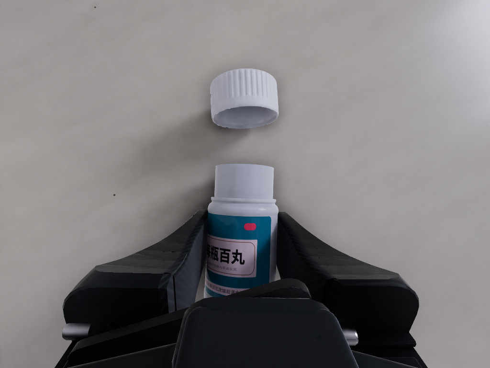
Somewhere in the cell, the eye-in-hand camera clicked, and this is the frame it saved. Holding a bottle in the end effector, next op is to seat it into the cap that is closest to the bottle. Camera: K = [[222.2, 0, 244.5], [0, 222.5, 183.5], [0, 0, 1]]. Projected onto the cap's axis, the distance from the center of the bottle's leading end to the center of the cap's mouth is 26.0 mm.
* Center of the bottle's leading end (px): x=244, y=167
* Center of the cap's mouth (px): x=245, y=118
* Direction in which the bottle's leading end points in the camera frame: [0.04, -1.00, 0.04]
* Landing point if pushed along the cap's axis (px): x=242, y=119
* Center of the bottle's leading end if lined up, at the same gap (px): x=248, y=167
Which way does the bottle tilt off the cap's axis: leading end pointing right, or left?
Right
